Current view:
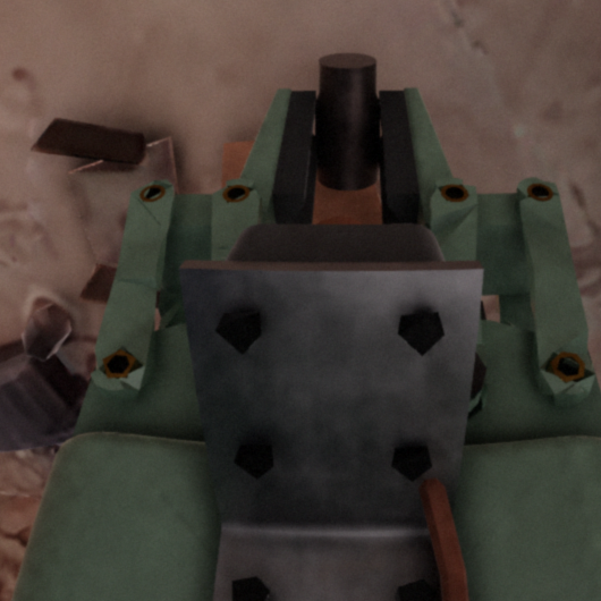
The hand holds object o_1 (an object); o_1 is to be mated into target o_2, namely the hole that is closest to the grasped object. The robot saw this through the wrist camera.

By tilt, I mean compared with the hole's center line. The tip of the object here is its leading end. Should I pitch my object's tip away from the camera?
Yes.

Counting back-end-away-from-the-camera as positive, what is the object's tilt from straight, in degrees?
10.7 degrees

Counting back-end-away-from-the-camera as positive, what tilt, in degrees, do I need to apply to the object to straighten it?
-10.7 degrees

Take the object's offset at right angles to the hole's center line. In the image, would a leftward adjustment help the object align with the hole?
Yes

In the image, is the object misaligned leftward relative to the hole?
No

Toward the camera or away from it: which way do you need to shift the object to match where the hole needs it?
Toward

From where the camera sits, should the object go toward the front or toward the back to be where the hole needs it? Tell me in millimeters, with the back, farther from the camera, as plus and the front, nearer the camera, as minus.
-1.8 mm
